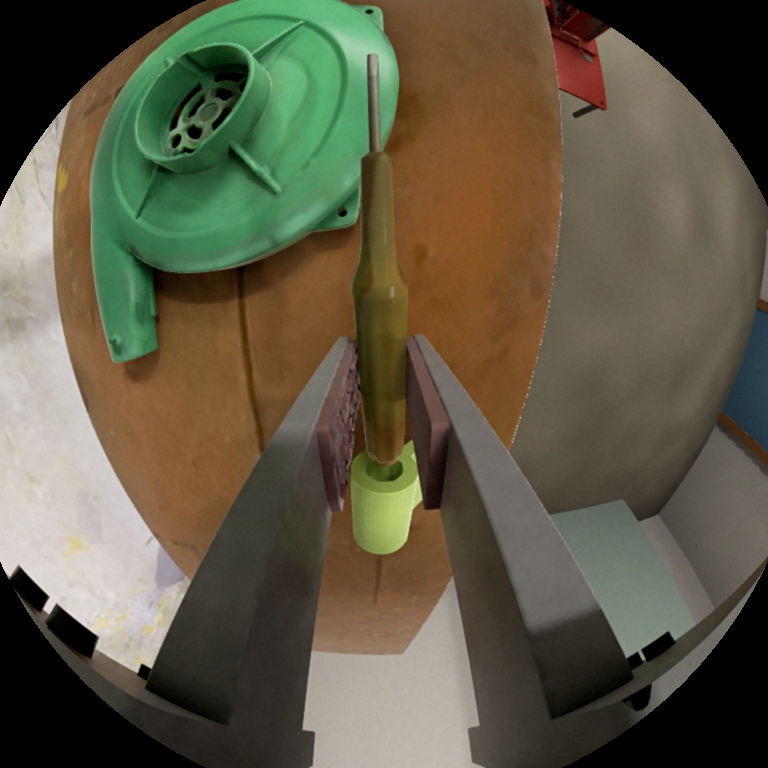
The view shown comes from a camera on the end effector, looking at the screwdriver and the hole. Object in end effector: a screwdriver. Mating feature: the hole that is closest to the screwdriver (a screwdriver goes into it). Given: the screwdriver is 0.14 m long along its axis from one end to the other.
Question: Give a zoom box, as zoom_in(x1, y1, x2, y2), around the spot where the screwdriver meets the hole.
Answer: zoom_in(250, 330, 480, 560)
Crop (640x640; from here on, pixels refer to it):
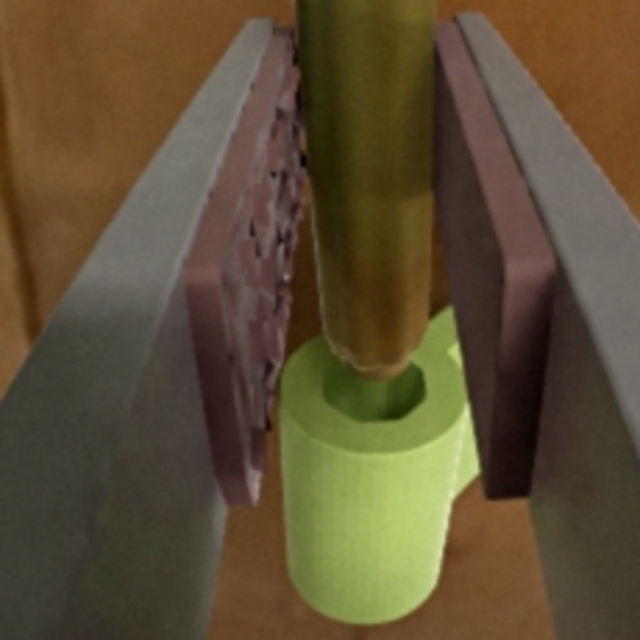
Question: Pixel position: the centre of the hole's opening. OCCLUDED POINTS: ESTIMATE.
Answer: [374, 384]
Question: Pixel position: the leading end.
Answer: [376, 362]
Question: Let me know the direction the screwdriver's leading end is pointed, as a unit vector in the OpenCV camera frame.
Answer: [0.03, 0.84, 0.54]
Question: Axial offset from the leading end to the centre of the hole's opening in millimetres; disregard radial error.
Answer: 8.1 mm
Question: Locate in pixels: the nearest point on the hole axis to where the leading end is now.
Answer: [376, 345]
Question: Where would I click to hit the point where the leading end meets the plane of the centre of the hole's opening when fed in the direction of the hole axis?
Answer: [374, 401]
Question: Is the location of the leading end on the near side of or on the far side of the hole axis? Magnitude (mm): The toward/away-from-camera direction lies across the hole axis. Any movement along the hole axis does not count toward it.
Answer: 3.7 mm to the near side
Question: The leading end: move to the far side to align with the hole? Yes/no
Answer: yes
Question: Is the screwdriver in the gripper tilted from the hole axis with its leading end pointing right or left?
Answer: right
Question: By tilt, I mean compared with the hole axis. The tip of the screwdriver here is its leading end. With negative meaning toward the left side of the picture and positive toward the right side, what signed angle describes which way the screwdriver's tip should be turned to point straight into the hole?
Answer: -4°
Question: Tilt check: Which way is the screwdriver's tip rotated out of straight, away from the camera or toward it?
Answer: The tip is rotated 5° away from the camera.
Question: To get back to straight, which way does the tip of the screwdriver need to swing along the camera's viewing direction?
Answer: Toward the camera
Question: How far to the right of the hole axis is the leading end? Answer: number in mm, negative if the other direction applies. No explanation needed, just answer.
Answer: +0.2
